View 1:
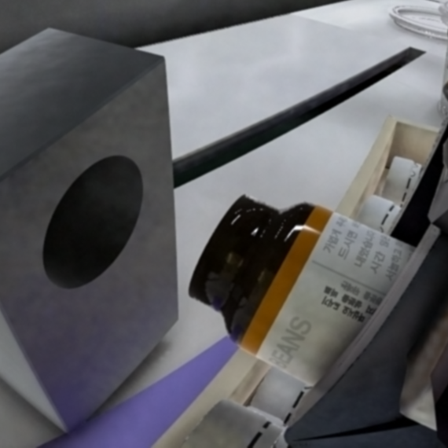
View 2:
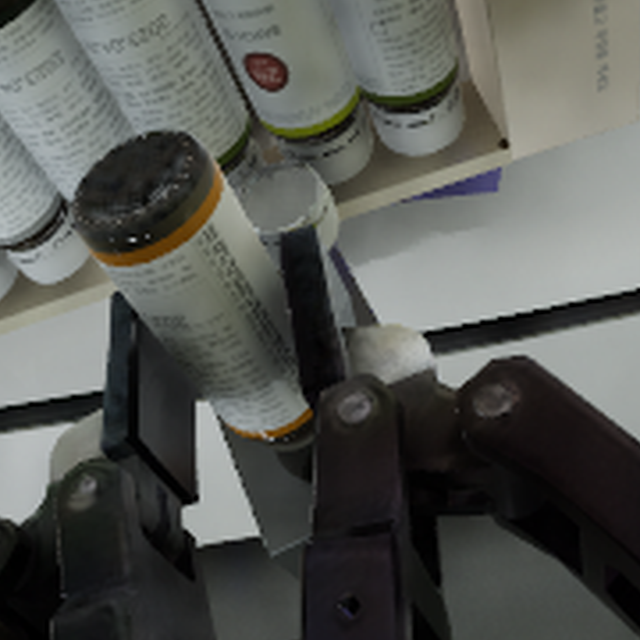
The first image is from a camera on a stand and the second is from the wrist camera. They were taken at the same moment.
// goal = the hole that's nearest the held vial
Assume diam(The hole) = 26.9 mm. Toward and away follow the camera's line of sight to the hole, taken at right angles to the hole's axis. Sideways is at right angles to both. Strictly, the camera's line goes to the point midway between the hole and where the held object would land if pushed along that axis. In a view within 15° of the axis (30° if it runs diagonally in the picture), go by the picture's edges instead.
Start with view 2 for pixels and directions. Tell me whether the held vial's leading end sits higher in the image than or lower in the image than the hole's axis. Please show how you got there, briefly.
Leading end at (291, 413), hole at (326, 430)
Gap along the axis ≈ 23.4 mm
Pushed straight in, it lands at (321, 454)
Its miss has a component of 23.0 px down in the image
Scale that way ≈ 3.83 px/mm
Offset = 23.0 / 3.83 = 6.0 mm
Final answer: Lower
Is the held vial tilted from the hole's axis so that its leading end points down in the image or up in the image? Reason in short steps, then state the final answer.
Leading end at (291, 413)
50 mm back along its center line: (188, 261)
If it were straight, that would be at (199, 282)
The difference has a component of 24.8 px up in the image
At about 4.92 px/mm, that's 24.8 / 4.92 = 5.0 mm
Its back end leans asin(5.0 / 50) = 6° that way, so its leading end points down in the image
Final answer: Down
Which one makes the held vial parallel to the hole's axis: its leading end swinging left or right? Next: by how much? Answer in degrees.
Left, 3°
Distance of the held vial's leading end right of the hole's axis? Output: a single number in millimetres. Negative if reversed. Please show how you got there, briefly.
Leading end at (291, 413), hole at (326, 430)
Gap along the axis ≈ 23.4 mm
Pushed straight in, it lands at (321, 454)
Its miss has a component of 6.3 px left
Scale that way ≈ 4.11 px/mm
Offset = 6.3 / 4.11 = 1.5 mm
Final answer: -1.5
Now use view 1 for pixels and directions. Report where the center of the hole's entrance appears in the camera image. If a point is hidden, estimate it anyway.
(97, 224)
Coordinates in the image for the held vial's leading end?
(220, 246)
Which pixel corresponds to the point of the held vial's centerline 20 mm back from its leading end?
(334, 303)
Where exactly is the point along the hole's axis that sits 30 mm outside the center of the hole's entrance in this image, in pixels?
(243, 298)
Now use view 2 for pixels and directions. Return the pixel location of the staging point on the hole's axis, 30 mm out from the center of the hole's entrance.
(289, 372)
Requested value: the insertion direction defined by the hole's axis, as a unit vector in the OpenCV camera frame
[0.30, 0.55, 0.78]
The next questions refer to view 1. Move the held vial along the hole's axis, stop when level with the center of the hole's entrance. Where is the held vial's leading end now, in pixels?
(107, 193)
